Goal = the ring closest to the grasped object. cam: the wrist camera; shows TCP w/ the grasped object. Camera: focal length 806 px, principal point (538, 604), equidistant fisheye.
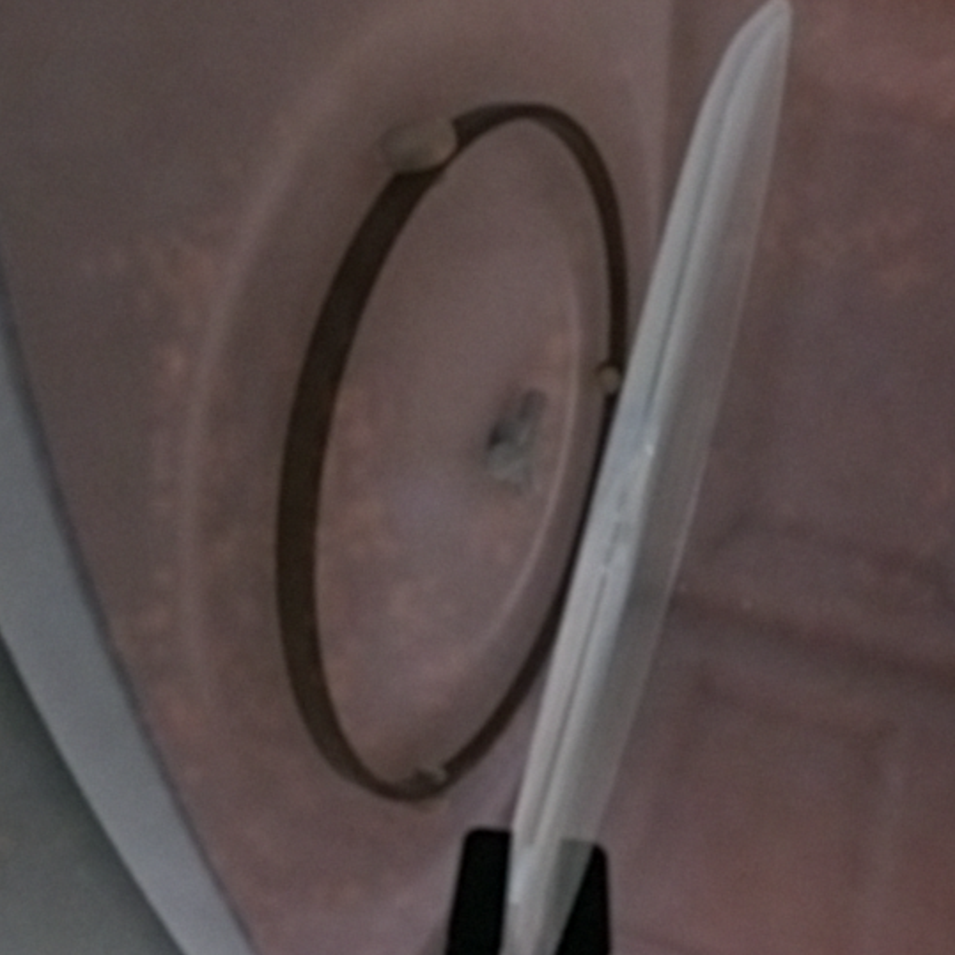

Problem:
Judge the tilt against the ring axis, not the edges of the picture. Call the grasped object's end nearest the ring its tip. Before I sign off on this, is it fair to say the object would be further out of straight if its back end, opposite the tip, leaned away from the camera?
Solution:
Yes
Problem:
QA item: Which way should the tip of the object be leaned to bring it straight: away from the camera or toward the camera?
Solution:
The tip should be leaned 12° away from the camera.
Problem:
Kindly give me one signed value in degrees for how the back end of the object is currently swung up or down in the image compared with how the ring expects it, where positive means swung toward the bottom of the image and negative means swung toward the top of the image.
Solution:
+2°
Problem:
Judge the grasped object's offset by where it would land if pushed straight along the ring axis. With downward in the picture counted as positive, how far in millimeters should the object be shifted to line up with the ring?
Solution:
-3.0 mm
